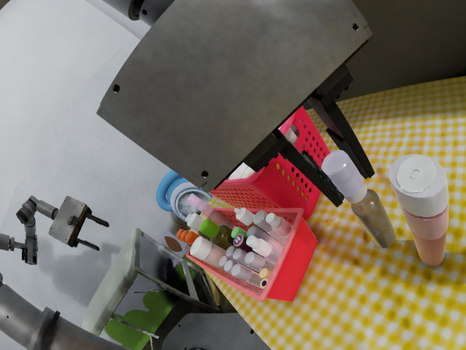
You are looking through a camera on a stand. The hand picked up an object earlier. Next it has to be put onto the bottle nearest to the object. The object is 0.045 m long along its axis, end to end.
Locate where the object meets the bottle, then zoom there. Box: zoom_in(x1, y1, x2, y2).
zoom_in(320, 140, 420, 240)
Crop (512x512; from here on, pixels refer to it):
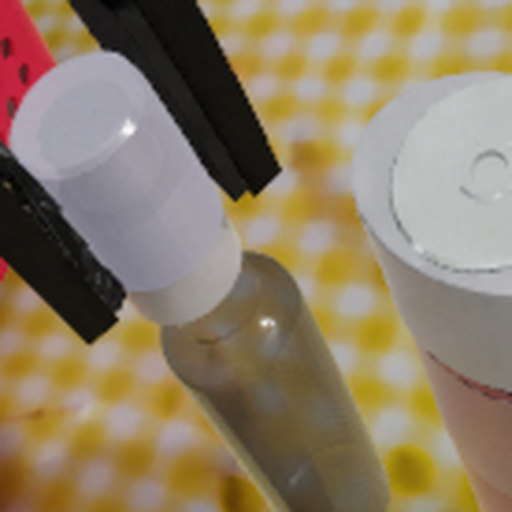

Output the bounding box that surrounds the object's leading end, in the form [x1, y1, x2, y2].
[126, 211, 242, 324]

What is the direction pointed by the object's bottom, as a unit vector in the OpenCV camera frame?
[0.72, 0.57, 0.39]

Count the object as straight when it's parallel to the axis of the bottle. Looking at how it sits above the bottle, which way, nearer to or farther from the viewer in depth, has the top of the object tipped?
Toward the viewer

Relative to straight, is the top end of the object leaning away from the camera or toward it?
It leans 2.4 degrees toward the camera.

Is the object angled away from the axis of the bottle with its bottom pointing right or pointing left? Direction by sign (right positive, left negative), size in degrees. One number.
-0.3

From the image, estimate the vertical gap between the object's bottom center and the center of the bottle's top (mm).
15.3

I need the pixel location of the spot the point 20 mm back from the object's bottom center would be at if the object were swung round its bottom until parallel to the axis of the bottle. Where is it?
(137, 200)

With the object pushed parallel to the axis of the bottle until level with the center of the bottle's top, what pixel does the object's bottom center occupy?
(213, 312)

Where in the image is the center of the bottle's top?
(214, 297)

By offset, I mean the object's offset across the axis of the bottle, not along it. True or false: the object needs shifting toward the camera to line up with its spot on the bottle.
False

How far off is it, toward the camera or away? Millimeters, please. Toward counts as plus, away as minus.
+2.7 mm

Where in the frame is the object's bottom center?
(183, 266)

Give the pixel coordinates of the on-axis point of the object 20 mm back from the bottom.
(139, 202)

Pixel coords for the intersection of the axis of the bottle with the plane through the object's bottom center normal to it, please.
(184, 251)
